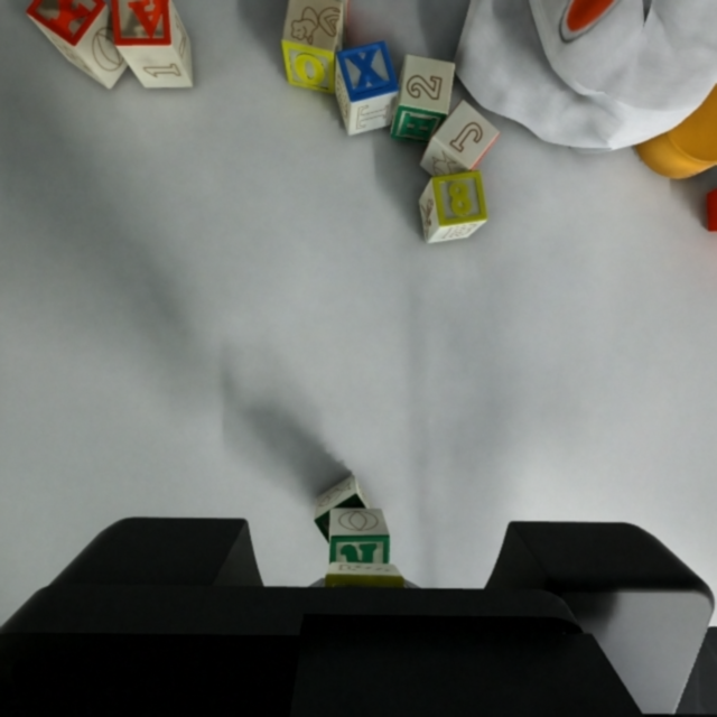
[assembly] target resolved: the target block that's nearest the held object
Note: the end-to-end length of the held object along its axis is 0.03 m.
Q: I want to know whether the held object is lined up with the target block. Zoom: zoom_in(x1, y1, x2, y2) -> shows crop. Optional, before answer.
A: zoom_in(240, 517, 440, 717)
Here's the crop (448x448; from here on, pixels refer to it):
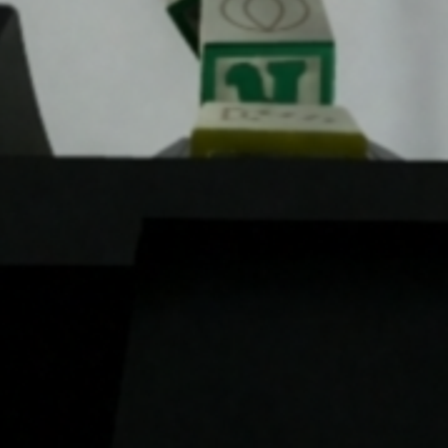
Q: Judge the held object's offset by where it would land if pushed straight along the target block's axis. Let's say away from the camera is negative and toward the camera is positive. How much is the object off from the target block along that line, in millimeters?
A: -4.1 mm
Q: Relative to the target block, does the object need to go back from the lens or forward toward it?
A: Forward toward the lens, 4.1 mm.
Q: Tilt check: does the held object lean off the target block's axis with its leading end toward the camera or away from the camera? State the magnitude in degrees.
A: 25° away
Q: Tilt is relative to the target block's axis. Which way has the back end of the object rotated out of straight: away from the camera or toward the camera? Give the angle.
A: Toward the camera, 25°
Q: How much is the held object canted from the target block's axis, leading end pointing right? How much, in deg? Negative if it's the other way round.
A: 1
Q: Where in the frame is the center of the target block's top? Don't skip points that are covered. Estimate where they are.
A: (267, 109)
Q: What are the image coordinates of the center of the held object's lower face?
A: (273, 191)
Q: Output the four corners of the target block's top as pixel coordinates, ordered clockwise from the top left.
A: (200, 43), (338, 41), (333, 175), (196, 178)
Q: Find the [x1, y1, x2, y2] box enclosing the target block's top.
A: [196, 41, 338, 178]
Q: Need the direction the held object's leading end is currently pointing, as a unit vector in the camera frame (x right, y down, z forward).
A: [-0.01, 0.40, 0.91]
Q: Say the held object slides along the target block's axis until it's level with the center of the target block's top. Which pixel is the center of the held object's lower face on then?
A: (266, 128)
